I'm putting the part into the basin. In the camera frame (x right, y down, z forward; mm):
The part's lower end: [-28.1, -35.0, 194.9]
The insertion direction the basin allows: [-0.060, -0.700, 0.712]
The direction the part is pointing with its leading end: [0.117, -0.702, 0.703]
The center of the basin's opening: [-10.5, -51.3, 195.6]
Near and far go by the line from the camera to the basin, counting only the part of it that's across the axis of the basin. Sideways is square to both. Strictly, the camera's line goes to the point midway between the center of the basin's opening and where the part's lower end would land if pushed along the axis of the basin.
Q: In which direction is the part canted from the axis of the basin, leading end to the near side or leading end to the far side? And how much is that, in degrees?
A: Near side, 1°
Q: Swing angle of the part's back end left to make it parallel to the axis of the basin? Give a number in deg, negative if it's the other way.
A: -10
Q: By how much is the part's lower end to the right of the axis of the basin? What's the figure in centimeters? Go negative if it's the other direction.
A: -1.73
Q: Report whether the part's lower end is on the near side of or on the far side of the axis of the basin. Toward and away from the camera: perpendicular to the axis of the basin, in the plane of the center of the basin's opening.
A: Far side
